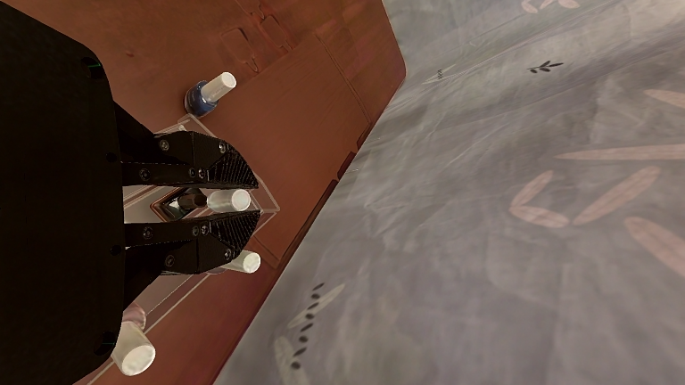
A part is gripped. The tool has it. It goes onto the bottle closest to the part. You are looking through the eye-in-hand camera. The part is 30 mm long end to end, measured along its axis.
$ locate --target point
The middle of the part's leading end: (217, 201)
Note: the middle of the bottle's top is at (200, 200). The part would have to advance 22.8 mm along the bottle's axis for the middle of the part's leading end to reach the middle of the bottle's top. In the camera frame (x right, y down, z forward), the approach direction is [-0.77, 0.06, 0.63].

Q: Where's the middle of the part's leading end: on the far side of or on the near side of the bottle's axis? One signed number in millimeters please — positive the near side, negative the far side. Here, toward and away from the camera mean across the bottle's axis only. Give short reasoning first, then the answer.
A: Leading end at (217, 201), bottle at (200, 200)
Gap along the axis ≈ 22.8 mm
Pushed straight on, it lands at (204, 202)
Its miss has a component of 4.5 px to the far side
Scale that way ≈ 1.31 px/mm
Offset = 4.5 / 1.31 = 3.4 mm
Answer: -3.4
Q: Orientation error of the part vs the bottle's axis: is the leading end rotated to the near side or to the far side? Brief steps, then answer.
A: Leading end at (217, 201)
30 mm back along its center line: (241, 199)
If it were straight, that would be at (237, 199)
The difference has a component of 3.8 px to the far side
At about 1.39 px/mm, that's 3.8 / 1.39 = 2.7 mm
Its back end leans asin(2.7 / 30) = 5° that way, so its leading end points to the near side
Answer: Near side
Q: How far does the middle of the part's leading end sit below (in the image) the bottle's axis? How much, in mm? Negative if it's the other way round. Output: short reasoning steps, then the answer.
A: Leading end at (217, 201), bottle at (200, 200)
Gap along the axis ≈ 22.8 mm
Pushed straight on, it lands at (204, 202)
Its miss has a component of 2.5 px toward the bottom of the picture
Scale that way ≈ 1.23 px/mm
Offset = 2.5 / 1.23 = 2.0 mm
Answer: 2.0
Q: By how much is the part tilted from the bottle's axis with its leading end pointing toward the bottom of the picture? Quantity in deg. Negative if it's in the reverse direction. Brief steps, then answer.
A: Leading end at (217, 201)
30 mm back along its center line: (241, 199)
If it were straight, that would be at (237, 199)
The difference has a component of 0.4 px toward the bottom of the picture
At about 1.46 px/mm, that's 0.4 / 1.46 = 0.3 mm
Its back end leans asin(0.3 / 30) = 1° that way, so its leading end points toward the top of the picture
Answer: -1
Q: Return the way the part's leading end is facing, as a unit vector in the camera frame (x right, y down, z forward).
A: [-0.83, 0.06, 0.56]
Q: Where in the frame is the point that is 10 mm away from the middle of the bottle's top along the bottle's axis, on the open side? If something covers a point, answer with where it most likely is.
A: (205, 200)
